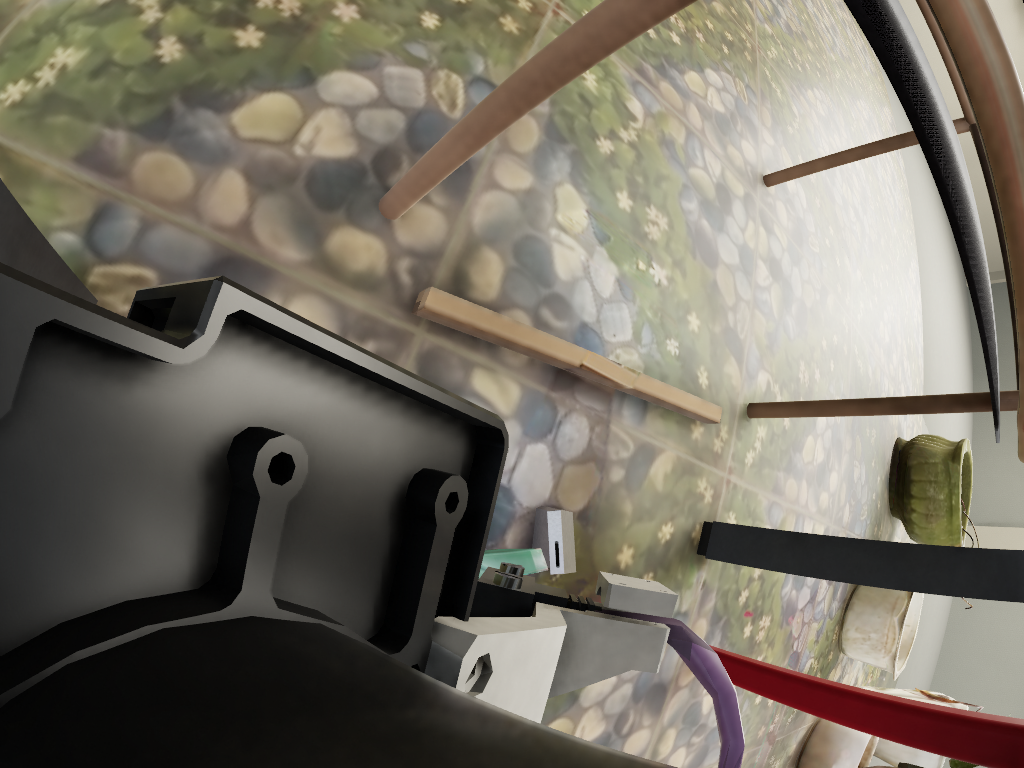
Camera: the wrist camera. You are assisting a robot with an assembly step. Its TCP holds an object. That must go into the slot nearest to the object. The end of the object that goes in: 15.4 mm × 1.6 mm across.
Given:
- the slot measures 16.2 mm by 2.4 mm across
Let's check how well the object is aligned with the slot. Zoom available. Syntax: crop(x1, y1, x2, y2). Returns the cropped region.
crop(490, 510, 590, 610)
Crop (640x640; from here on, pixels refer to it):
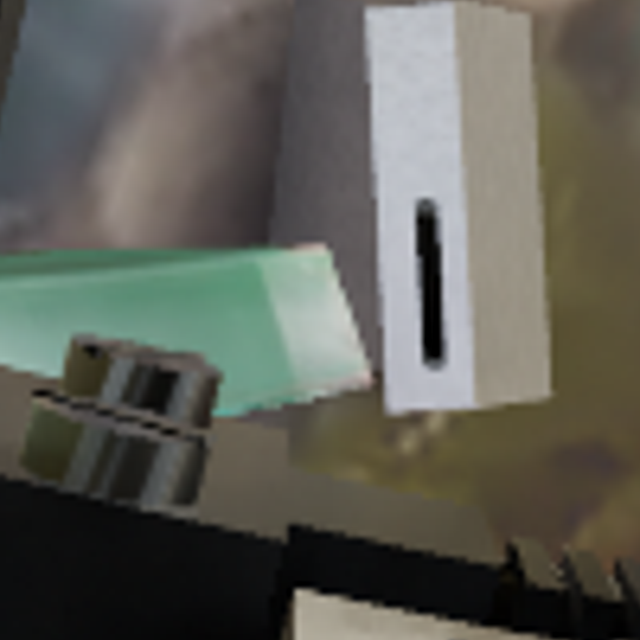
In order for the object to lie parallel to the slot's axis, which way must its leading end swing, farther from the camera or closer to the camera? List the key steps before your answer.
If it were straight, the object would be seen about 19° from end-on
It's seen about 24° from end-on
Its tail end leans 24 - 19 = 5° farther from the camera, so its leading end points closer to the camera
Final answer: Farther
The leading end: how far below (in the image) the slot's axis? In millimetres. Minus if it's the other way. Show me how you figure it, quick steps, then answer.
Leading end at (344, 316), slot at (430, 284)
Gap along the axis ≈ 30.1 mm
Pushed straight in, it lands at (437, 311)
Its miss has a component of 27.9 px down in the image
Scale that way ≈ 9.14 px/mm
Offset = 27.9 / 9.14 = 3.1 mm
Final answer: 3.1
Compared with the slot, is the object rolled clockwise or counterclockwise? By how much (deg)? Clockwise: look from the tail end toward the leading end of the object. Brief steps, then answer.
Across its leading end, its midline runs from (321, 246) to (367, 387)
Matched to the slot, that would run from (340, 242) to (348, 391)
So it's rolled about 16° counterclockwise
Final answer: Counterclockwise, 16°
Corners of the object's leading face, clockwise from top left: (314, 248), (328, 243), (374, 385), (361, 389)
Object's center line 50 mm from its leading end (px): (111, 336)
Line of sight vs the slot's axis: 18°
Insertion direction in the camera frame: [0.39, 0.30, 0.87]
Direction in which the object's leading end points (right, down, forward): [0.45, 0.27, 0.85]
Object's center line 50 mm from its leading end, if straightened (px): (149, 325)
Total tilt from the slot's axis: 4°
